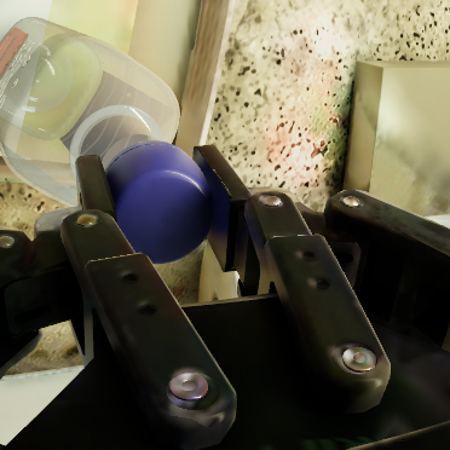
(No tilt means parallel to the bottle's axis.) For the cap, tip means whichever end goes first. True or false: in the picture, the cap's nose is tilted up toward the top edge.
True

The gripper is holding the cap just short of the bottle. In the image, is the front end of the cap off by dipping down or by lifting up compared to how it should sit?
up

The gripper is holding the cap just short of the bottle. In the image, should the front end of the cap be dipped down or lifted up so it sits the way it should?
down

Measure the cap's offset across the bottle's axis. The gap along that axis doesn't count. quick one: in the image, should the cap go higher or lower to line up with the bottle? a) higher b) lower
a

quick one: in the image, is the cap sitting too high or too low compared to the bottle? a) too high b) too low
b

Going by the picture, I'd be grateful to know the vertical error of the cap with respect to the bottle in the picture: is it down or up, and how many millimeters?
Down, 1.4 mm

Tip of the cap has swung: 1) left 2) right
2

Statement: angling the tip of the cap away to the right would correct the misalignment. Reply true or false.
false

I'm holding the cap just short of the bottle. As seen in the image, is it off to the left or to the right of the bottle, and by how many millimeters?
To the right, 0.8 mm
